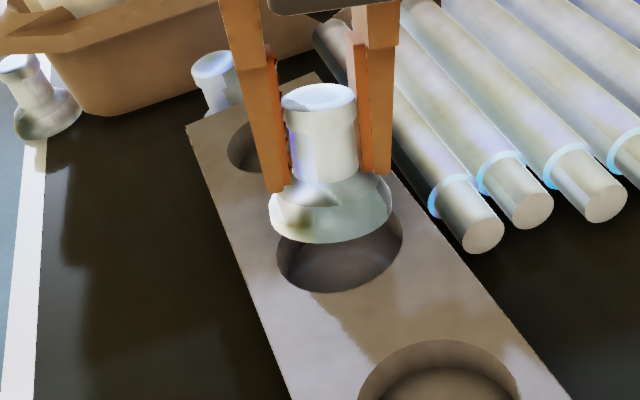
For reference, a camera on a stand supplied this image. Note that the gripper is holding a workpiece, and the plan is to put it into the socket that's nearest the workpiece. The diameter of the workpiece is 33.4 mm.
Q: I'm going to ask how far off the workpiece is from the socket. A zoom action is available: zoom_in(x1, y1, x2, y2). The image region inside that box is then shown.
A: zoom_in(270, 70, 560, 360)
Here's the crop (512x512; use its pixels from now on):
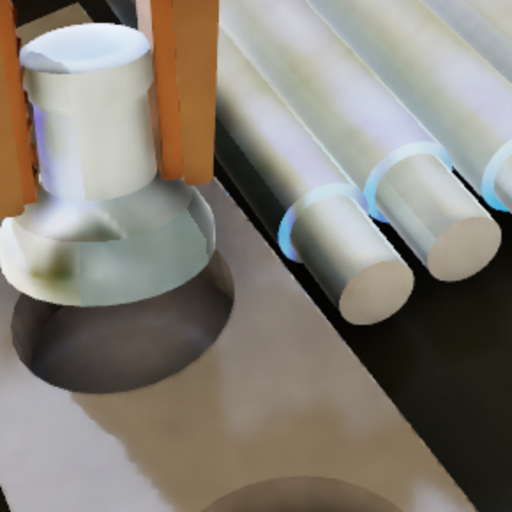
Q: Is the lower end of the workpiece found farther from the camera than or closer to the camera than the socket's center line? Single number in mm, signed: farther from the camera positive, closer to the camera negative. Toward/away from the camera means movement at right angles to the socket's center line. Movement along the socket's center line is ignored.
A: 4.8
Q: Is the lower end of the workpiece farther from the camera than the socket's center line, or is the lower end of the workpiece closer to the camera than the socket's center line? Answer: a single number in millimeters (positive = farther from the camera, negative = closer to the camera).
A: 4.8
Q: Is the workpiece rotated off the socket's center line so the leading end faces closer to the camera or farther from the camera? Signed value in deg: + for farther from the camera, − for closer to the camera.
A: -12
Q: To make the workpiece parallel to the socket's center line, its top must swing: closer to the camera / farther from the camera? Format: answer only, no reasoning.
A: closer
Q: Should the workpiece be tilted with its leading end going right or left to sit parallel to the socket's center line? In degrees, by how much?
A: 10° right
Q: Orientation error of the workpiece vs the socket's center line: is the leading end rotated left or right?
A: left
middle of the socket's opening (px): [120, 304]
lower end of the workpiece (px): [107, 249]
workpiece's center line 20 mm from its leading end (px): [93, 131]
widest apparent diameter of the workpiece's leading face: 215 px
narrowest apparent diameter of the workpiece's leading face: 104 px
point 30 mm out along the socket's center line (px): [71, 159]
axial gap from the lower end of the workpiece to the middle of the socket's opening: 7.7 mm
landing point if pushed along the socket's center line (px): [119, 283]
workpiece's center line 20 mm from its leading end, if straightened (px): [74, 151]
